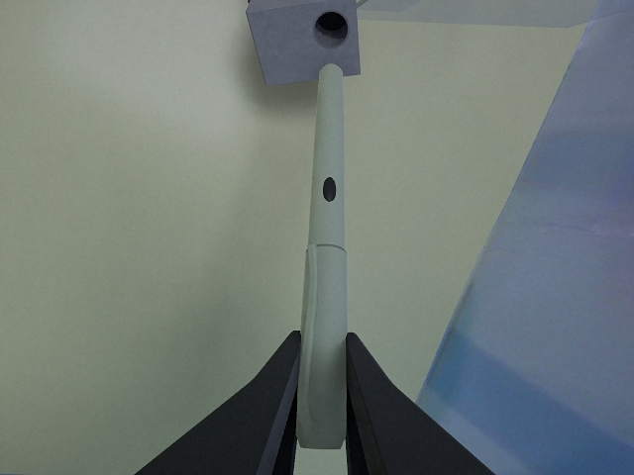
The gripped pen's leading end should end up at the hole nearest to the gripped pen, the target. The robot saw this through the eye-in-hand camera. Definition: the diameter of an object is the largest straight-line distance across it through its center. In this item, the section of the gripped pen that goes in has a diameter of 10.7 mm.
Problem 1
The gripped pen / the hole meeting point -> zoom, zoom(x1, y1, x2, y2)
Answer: zoom(260, 0, 440, 180)
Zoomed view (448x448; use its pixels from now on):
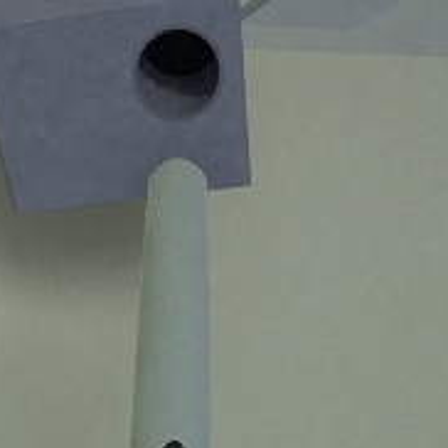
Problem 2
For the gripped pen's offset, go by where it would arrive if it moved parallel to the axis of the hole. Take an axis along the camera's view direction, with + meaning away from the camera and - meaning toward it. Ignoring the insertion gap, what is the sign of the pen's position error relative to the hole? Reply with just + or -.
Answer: +
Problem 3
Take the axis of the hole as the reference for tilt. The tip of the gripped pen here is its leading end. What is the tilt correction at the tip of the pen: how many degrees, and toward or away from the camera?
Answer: 13° away from the camera
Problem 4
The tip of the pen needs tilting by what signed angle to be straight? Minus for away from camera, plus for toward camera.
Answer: -13°
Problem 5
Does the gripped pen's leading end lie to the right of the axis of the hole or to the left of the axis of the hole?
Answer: Right
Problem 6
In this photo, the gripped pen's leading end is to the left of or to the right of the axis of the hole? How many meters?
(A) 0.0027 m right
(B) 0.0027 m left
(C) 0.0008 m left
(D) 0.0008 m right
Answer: D
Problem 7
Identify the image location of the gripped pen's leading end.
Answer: x=178, y=177
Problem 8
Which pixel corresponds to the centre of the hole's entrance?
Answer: x=177, y=74
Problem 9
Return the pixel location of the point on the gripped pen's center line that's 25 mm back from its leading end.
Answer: x=174, y=286
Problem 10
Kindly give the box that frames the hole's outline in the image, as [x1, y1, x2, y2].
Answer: [136, 28, 219, 117]
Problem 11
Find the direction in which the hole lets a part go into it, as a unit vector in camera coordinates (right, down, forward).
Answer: [0.04, -0.77, 0.63]
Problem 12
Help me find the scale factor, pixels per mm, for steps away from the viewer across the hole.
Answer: 5.7
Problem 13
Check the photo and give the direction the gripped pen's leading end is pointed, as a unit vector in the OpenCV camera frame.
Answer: [0.04, -0.89, 0.45]
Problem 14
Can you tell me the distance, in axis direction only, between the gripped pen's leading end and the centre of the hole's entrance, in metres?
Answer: 0.0275 m
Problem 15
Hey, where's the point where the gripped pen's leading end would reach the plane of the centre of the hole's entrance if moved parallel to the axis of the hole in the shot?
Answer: x=180, y=106
